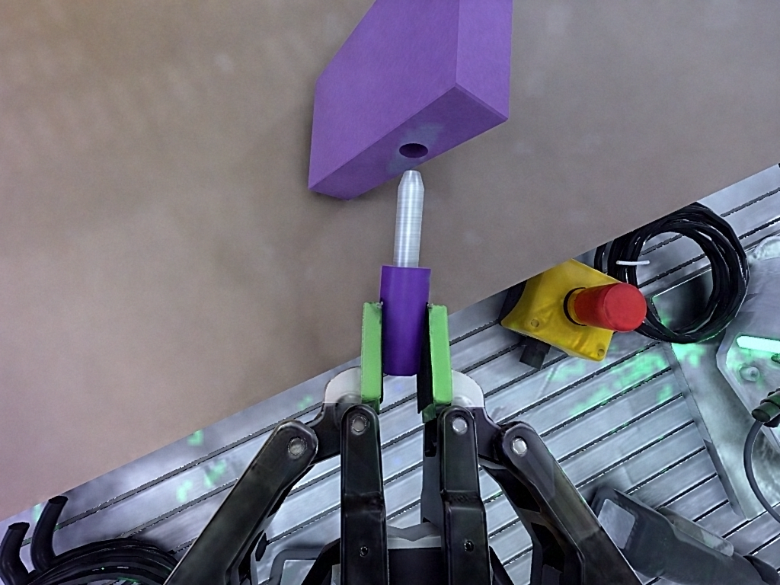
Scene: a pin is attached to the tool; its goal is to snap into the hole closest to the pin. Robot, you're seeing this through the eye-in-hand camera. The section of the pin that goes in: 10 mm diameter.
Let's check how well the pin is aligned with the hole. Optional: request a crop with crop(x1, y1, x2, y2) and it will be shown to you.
crop(320, 130, 470, 280)
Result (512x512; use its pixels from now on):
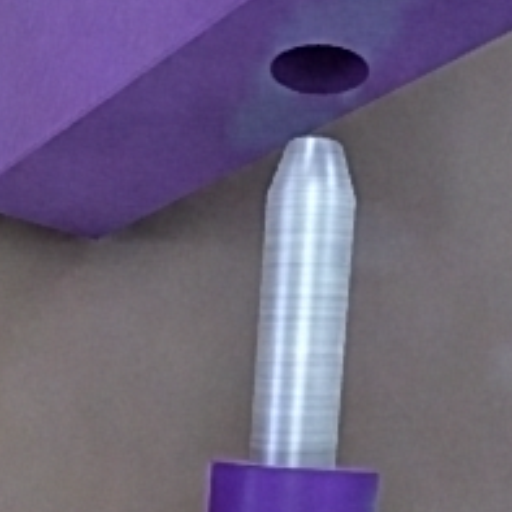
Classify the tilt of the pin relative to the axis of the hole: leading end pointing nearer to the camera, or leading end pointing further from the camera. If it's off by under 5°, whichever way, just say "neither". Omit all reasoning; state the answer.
nearer
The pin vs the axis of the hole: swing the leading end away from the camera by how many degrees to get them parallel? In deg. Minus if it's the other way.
+9.9
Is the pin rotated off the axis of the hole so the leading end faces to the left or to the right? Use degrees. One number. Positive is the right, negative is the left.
+1.1
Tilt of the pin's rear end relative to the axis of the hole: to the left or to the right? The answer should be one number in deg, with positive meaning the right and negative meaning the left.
-1.1
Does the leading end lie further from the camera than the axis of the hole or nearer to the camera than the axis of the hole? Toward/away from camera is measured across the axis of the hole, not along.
further
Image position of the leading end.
(315, 143)
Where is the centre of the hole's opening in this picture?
(319, 70)
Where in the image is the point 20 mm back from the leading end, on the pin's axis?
(302, 323)
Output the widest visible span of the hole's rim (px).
99
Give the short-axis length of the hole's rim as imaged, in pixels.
50
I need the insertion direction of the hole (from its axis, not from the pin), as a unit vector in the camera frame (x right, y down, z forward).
[0.06, -1.00, 0.06]
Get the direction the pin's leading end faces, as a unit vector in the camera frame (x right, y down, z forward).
[0.07, -0.99, -0.11]
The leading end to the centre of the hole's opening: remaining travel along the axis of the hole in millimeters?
7.1 mm
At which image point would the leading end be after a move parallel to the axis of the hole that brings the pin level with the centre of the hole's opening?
(318, 81)
